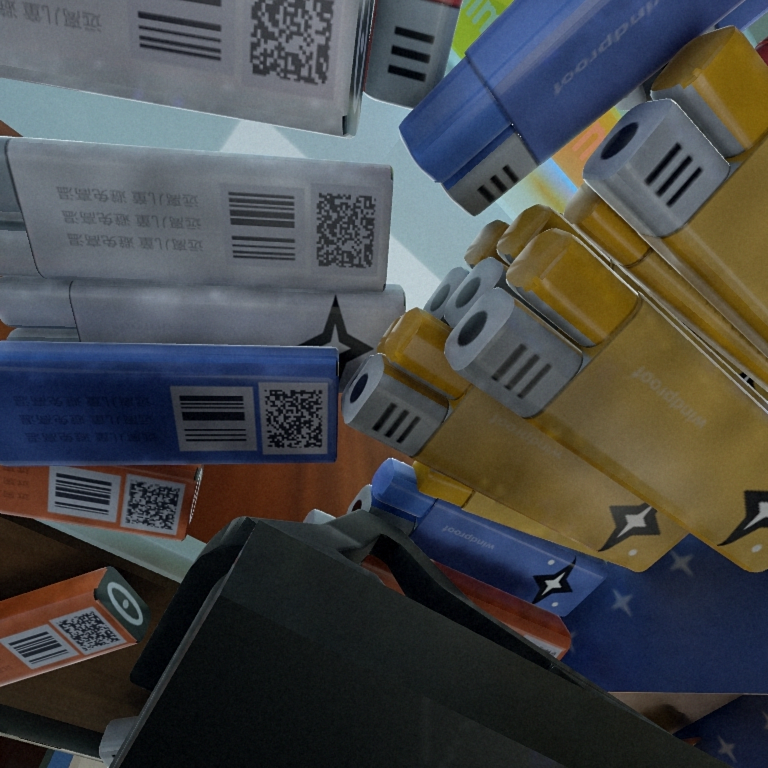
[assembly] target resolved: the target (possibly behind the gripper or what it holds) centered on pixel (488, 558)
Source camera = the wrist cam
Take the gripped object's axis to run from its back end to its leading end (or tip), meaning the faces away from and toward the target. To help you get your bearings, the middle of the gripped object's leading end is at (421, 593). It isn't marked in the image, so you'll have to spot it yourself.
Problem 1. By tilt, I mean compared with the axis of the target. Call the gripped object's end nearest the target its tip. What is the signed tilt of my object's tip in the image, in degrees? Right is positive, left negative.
-4°
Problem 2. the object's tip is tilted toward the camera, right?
no
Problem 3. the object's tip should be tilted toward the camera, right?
yes
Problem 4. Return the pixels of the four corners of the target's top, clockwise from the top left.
(392, 477), (612, 574), (563, 620), (346, 538)
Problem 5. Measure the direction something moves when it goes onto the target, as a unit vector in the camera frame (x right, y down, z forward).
[-0.10, -0.45, 0.89]
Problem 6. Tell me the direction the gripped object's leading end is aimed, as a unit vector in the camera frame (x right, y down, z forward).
[-0.12, -0.29, 0.95]
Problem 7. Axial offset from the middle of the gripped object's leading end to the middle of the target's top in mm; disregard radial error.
5.3 mm
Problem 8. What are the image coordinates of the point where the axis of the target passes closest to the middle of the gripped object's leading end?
(494, 572)
